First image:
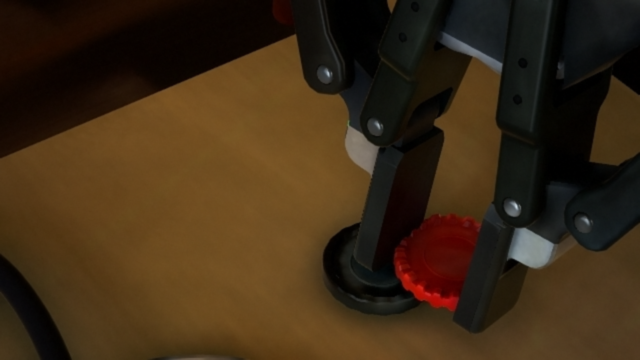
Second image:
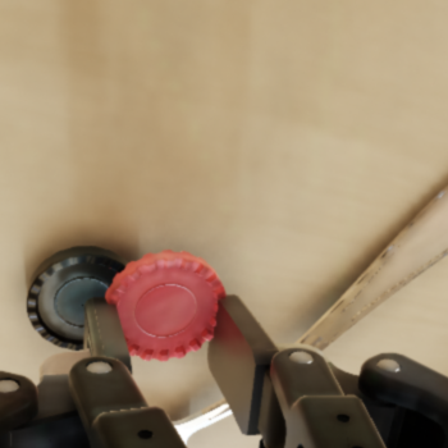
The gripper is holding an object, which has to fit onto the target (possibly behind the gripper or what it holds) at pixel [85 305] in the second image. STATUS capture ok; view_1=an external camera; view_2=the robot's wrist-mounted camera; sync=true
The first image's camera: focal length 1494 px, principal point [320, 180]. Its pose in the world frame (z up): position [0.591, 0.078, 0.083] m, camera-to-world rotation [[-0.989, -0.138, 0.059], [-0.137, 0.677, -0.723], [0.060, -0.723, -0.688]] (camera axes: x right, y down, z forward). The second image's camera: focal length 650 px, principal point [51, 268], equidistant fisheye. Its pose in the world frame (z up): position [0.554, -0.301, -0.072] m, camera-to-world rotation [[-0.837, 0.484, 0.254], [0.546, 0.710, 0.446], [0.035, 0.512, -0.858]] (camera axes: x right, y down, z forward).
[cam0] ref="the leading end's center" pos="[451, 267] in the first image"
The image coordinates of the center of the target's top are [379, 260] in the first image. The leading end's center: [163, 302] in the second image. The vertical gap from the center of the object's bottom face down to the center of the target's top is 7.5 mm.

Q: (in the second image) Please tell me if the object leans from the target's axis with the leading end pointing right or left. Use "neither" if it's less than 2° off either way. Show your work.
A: Leading end at [163, 302]
10 mm back along its center line: [171, 324]
If it were straight, that would be at [170, 324]
The difference has a component of 0.4 px right
At about 4.0 px/mm, that's 0.4 / 4.0 = 0.1 mm
Its rear end leans asin(0.1 / 10) = 1° that way, so its leading end points left
=> neither
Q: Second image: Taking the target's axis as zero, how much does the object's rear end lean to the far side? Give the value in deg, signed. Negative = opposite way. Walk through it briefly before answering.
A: If it were straight, the object would be seen about 36° from end-on
It's seen about 36° from end-on
Its rear end leans 36 - 36 = 0°
=> 0
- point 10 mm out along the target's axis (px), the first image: [382, 235]
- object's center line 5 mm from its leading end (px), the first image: [454, 255]
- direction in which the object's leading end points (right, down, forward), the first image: [-0.07, 0.72, 0.69]
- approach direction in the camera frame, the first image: [-0.06, 0.72, 0.69]
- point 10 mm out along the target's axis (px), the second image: [88, 327]
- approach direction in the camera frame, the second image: [-0.04, -0.51, 0.86]
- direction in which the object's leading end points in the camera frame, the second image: [-0.05, -0.51, 0.86]
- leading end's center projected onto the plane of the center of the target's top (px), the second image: [158, 286]
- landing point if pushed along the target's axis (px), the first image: [448, 286]
